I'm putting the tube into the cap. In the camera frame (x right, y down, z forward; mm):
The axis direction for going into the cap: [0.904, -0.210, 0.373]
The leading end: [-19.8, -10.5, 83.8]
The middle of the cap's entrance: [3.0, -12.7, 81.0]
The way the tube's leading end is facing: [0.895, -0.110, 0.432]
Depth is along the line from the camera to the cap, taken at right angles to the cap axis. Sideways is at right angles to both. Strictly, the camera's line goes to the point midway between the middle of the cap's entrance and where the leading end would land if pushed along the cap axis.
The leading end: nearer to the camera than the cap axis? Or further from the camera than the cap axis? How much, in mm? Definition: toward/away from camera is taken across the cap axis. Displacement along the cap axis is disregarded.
11.4 mm further
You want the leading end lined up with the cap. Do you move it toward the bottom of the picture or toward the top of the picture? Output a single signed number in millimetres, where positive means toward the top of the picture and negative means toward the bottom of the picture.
-1.1
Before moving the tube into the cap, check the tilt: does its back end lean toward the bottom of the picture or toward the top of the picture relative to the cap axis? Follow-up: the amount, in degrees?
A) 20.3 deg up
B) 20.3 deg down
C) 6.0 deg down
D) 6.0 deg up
D
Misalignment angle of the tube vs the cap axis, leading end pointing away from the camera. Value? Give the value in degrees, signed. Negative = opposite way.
+2.9
